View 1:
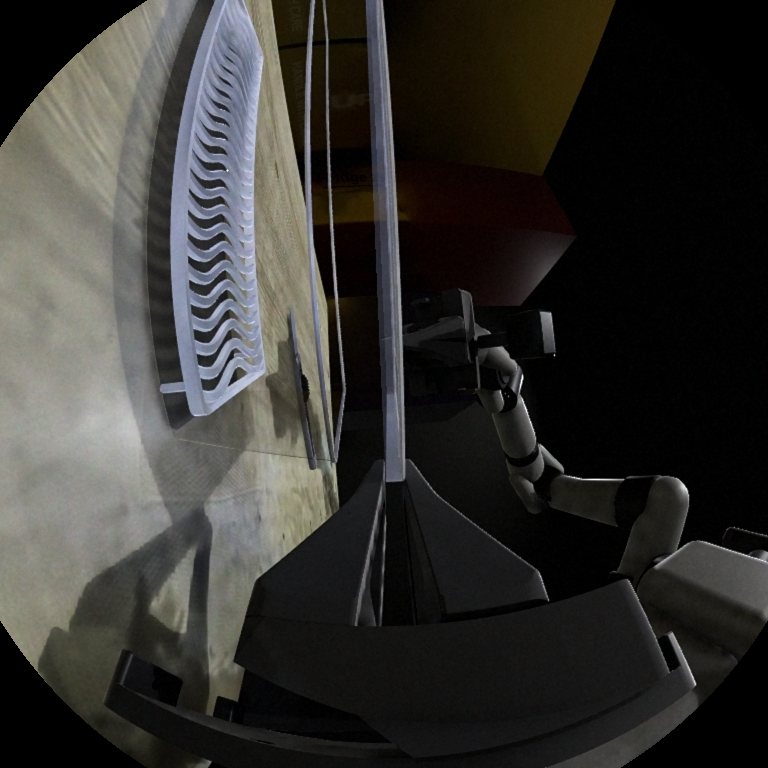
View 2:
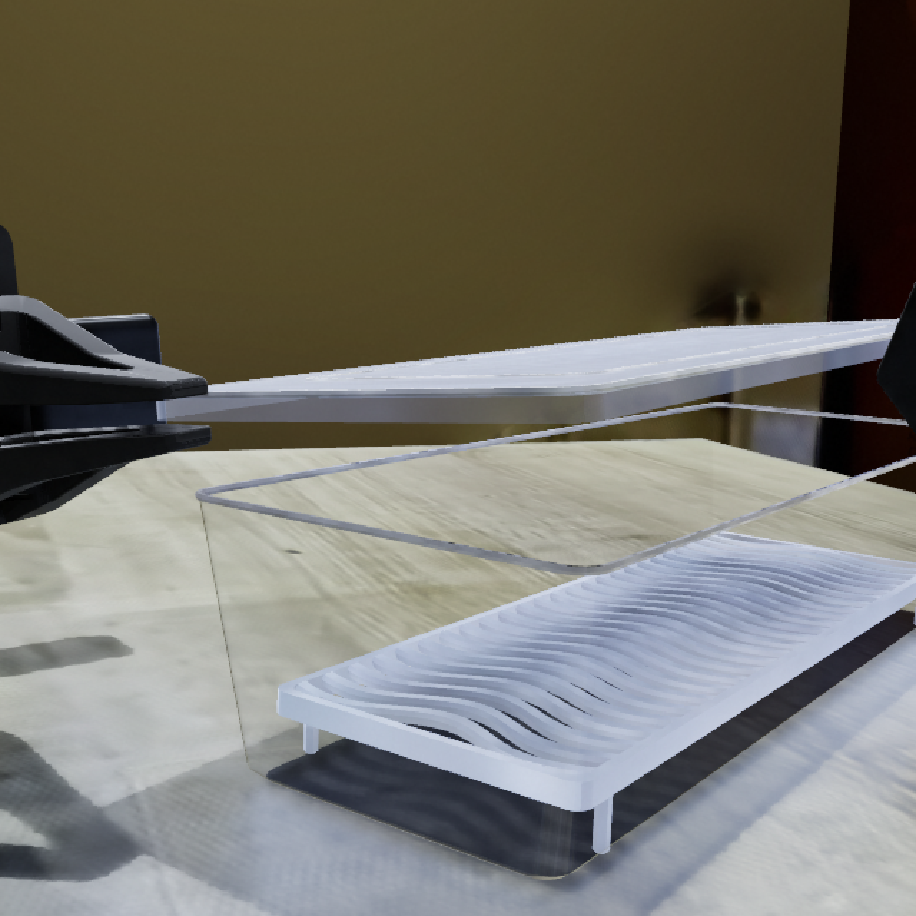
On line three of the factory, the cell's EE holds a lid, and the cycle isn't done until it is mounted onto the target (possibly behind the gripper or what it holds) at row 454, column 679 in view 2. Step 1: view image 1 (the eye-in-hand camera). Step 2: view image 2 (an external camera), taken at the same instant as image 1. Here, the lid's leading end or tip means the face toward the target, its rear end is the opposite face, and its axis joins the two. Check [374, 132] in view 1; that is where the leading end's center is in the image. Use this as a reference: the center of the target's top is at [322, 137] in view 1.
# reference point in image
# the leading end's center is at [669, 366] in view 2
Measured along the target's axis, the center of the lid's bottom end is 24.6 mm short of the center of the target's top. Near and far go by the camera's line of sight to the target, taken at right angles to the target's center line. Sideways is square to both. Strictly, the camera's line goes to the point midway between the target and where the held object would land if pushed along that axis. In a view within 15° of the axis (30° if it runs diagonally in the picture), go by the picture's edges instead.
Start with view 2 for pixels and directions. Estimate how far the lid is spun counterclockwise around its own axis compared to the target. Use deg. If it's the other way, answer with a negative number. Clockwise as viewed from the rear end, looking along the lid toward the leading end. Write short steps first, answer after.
Across its leading end, its midline runs from [506, 370] to [864, 362]
Matched to the target, that would run from [507, 370] to [863, 362]
So it's rolled about 1° counterclockwise
=> 1
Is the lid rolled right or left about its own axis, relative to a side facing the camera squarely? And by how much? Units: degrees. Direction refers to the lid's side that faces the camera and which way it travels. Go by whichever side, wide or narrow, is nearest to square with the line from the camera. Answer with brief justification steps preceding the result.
Across its leading end, its midline runs from [506, 370] to [864, 362]
Square to the camera, that would run from [476, 376] to [872, 356]
So it's rolled about 26° left
=> 26° left
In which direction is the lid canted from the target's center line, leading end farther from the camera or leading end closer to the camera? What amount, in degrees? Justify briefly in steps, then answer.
If it were straight, the lid would be seen about 86° from end-on
It's seen about 87° from end-on
Its rear end leans 87 - 86 = 1° farther from the camera, so its leading end points closer to the camera
=> 1° closer
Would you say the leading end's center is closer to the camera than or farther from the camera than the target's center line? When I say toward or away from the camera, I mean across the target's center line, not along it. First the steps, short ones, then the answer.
View 2: leading end at [669, 366], target at [679, 454]
View 1: leading end at [374, 132], target at [322, 137]
Let g be the gap along the axis, d the offset away from view 2's camera, and s the offset to the right in view 2
s ≈ -4.3 mm
In view 2 it looks 24.5 mm out along the axis: 0.99 g + 0.15 d = 24.5
In view 1 it looks -1.3 mm across the axis (down is positive): -0.99 d + 0.1 s = -1.3
Solving: g = 24.6 mm, d = 0.9 mm
=> farther
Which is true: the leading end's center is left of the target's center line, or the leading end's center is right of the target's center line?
left
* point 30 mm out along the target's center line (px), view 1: [384, 134]
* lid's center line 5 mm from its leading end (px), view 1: [384, 131]
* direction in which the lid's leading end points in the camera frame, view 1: [-1.00, 0.04, 0.02]
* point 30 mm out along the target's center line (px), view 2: [685, 348]
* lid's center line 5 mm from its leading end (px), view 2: [668, 348]
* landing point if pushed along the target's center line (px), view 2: [664, 452]
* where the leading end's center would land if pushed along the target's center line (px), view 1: [321, 135]
